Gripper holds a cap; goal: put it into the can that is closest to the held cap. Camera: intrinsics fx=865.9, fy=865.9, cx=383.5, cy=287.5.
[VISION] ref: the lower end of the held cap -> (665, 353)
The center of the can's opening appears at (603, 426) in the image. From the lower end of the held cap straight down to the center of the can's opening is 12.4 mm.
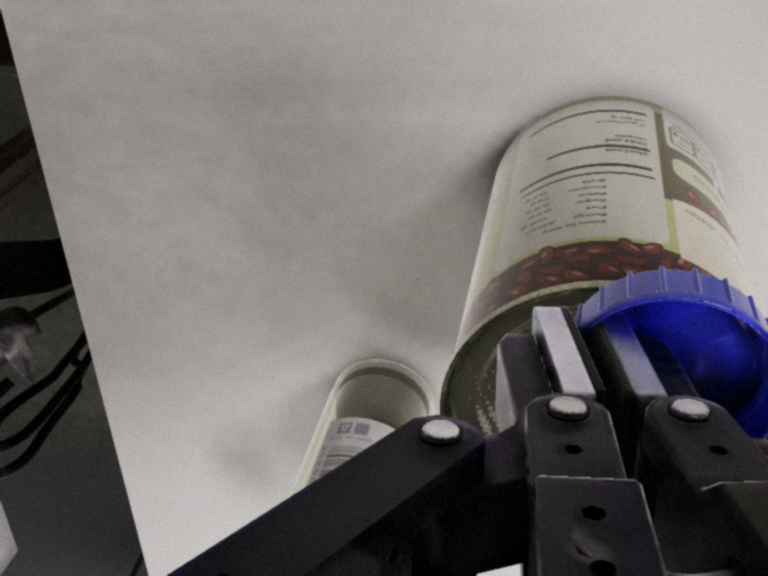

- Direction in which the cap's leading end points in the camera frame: [0.22, -0.51, 0.83]
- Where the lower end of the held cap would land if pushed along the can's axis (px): (661, 316)

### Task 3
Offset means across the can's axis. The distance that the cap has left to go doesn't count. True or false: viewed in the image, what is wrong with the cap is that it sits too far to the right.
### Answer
True

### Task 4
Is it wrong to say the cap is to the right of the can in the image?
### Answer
No

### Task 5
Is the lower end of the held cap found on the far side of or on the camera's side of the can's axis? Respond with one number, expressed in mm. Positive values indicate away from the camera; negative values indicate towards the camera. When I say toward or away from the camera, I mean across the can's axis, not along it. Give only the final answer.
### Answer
-29.7

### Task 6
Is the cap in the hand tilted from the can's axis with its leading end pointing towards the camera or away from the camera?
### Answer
Away

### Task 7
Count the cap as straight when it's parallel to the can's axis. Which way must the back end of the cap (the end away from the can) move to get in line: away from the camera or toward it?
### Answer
Away from the camera
